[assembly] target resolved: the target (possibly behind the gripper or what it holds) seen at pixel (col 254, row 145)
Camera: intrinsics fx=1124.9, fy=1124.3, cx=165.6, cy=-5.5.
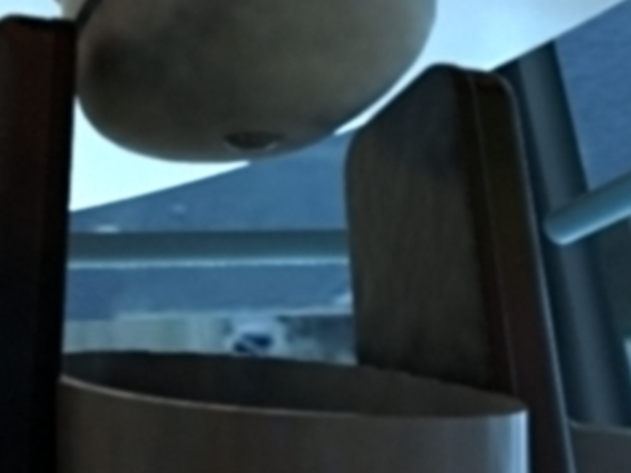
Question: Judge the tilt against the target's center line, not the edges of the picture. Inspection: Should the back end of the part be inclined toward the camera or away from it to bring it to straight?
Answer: The back end should be inclined 10° toward the camera.
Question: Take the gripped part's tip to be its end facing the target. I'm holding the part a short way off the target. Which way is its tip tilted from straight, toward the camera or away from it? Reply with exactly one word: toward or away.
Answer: toward
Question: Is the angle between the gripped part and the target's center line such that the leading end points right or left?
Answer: right
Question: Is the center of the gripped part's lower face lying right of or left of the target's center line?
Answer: left
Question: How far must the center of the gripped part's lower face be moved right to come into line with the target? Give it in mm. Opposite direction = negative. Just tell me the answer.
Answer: 1.9
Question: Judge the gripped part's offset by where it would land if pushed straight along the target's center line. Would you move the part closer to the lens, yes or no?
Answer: No
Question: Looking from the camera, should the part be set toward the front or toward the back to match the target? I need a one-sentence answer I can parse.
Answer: It should be set toward the back.
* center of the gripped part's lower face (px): x=252, y=375
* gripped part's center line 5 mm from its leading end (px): x=249, y=449
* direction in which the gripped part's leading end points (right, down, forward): [0.05, -0.97, 0.24]
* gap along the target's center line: 17.8 mm
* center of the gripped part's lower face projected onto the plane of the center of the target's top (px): x=229, y=139
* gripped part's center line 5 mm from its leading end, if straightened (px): x=259, y=449
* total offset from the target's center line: 3.1 mm
